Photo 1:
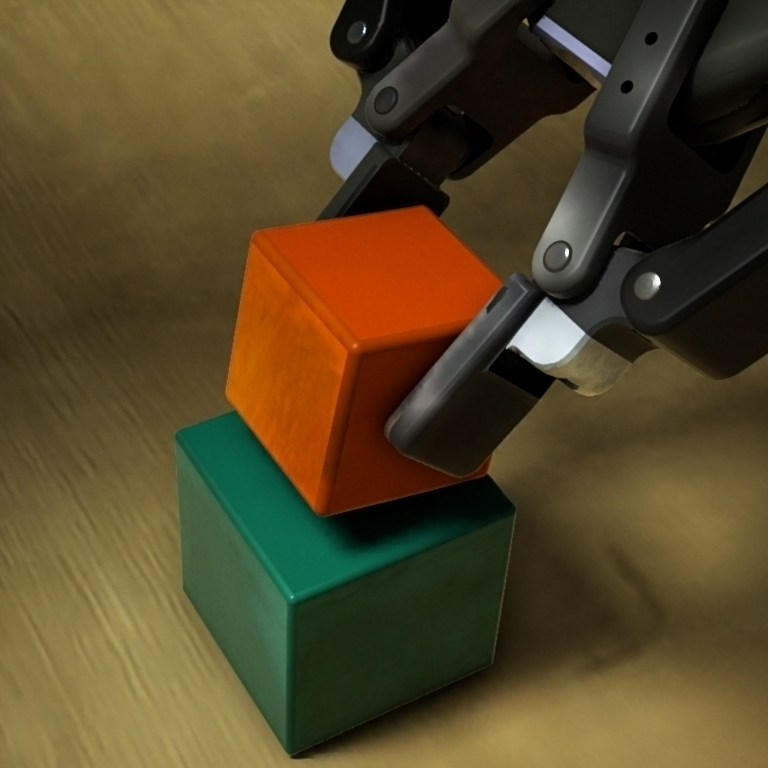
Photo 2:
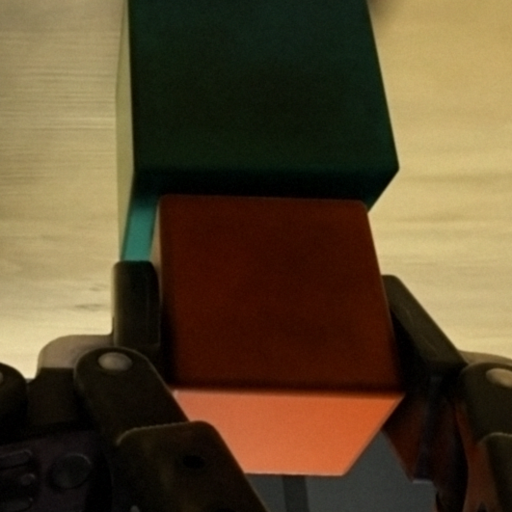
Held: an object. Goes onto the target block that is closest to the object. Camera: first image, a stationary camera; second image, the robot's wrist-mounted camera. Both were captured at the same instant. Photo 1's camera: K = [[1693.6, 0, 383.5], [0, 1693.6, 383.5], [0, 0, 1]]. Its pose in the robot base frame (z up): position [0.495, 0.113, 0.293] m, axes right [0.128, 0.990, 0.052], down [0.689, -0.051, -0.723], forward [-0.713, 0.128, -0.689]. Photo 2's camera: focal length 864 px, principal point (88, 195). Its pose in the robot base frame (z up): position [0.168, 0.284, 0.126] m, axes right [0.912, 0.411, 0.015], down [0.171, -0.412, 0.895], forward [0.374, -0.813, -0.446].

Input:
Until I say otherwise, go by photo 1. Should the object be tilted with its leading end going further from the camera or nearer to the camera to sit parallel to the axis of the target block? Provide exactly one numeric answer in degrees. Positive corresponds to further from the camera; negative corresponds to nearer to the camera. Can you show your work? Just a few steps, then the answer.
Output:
If it were straight, the object would be seen about 45° from end-on
It's seen about 53° from end-on
Its tail end leans 53 - 45 = 8° further from the camera, so its leading end points nearer to the camera
Final answer: 8
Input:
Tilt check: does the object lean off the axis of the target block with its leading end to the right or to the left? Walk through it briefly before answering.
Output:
Leading end at (354, 438)
30 mm back along its center line: (383, 312)
If it were straight, that would be at (361, 323)
The difference has a component of 21.5 px to the right
At about 5.43 px/mm, that's 21.5 / 5.43 = 4.0 mm
Its tail end leans asin(4.0 / 30) = 8° that way, so its leading end points to the left
Final answer: Left
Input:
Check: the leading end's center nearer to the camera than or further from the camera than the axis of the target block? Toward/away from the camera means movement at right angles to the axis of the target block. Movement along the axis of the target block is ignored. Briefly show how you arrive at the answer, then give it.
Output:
Photo 1: leading end at (354, 438), target block at (343, 467)
Photo 2: leading end at (245, 250), target block at (244, 227)
Let g be the gap along the axis, d the offset away from photo 1's camera, and s the offset to the right in photo 1
s ≈ 1.9 mm
In photo 1 it looks 5.9 mm out along the axis: 0.69 g + 0.72 d = 5.9
In photo 2 it looks 4.7 mm out along the axis: 0.91 g - 0.28 d - 0.29 s = 4.7
Solving: g = 6.4 mm, d = 2.1 mm
Final answer: Further
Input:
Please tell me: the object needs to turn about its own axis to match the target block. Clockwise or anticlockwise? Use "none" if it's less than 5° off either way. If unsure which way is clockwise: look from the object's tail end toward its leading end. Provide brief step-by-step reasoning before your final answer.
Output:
Across its leading end, its midline runs from (267, 458) to (436, 419)
Matched to the target block, that would run from (267, 458) to (436, 419)
So it's rolled about 0°
Final answer: none
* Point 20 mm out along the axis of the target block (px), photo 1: (347, 394)
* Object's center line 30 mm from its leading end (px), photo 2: (260, 386)
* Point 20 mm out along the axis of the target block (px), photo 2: (253, 317)
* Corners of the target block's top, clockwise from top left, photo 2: (132, 171), (404, 170), (330, 270), (118, 272)
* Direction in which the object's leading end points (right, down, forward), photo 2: [0.02, -0.80, 0.60]
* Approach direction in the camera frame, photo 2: [-0.01, -0.89, 0.45]
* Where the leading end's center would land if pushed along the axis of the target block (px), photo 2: (243, 222)
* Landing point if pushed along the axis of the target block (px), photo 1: (353, 460)
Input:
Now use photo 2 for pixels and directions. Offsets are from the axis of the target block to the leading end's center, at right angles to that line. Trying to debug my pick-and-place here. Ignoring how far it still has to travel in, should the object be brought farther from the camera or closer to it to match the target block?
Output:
Farther
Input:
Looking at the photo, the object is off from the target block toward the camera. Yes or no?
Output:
Yes
